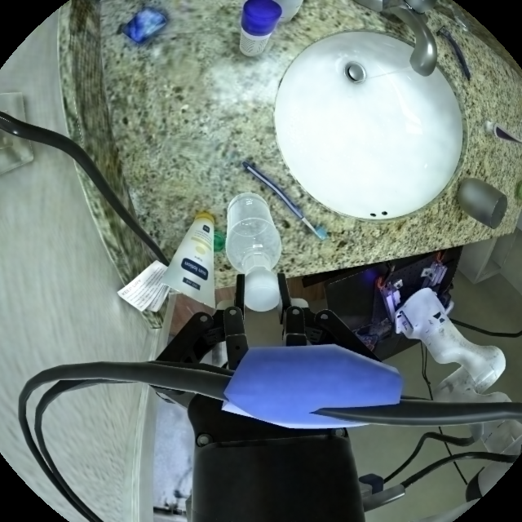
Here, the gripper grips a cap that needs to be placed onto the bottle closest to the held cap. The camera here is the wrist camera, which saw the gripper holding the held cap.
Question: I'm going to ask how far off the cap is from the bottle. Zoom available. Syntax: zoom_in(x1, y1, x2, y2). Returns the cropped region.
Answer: zoom_in(210, 230, 310, 330)
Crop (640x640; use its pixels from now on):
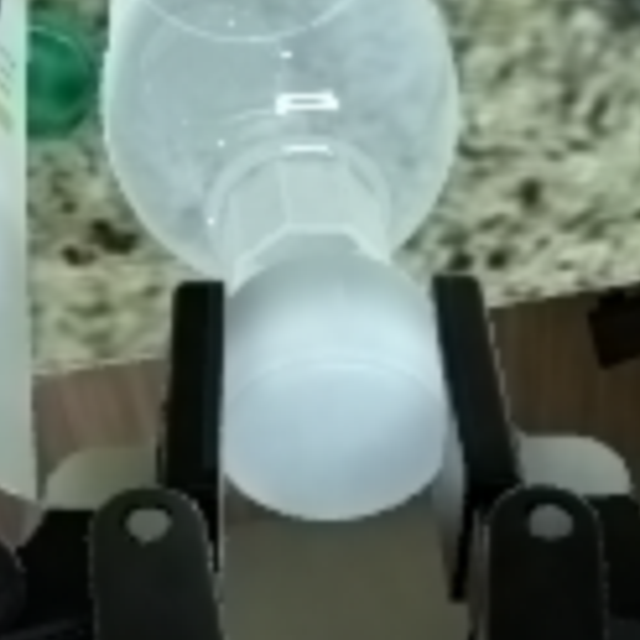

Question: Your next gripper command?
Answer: Tilt the cap's tail end 5° to the right, pivoting on its leading end. Shift the cap 0.9 mm to the left and 6.0 mm further from the camera. Then push it straight on.

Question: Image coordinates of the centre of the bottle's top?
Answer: (311, 288)

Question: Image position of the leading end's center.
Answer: (328, 341)

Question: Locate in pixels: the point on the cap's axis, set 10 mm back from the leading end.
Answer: (330, 395)

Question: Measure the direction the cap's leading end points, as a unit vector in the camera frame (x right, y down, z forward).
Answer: [-0.04, -0.59, 0.81]

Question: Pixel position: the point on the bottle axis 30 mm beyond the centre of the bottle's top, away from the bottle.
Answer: (338, 438)

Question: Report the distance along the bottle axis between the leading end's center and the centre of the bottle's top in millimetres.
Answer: 18.4 mm

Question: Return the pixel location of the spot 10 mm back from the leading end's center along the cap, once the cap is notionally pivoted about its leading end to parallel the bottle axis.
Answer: (338, 394)

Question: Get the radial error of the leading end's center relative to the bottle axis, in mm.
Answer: 6.0
